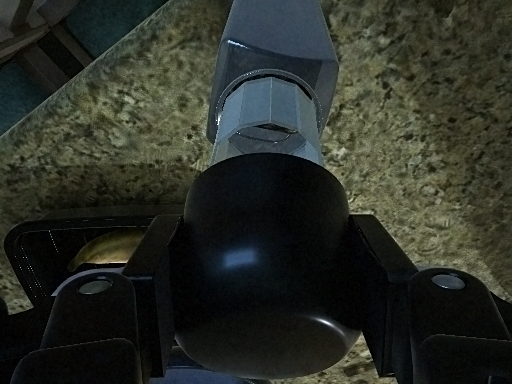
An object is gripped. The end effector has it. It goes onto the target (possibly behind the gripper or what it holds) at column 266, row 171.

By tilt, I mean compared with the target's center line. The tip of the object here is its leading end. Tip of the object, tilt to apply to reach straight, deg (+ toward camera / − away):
-12°

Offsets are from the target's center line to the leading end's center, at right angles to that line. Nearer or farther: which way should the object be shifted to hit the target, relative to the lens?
Farther

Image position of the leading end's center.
(266, 210)

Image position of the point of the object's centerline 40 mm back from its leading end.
(265, 347)

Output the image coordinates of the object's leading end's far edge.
(264, 255)

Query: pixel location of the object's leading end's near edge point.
(268, 152)

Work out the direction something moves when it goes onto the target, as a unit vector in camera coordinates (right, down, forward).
[0.04, -0.59, 0.81]

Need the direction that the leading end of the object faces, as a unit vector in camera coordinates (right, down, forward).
[0.02, -0.75, 0.66]

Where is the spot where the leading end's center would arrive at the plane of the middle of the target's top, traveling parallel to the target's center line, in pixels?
(268, 155)

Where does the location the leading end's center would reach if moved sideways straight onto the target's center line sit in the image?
(265, 228)
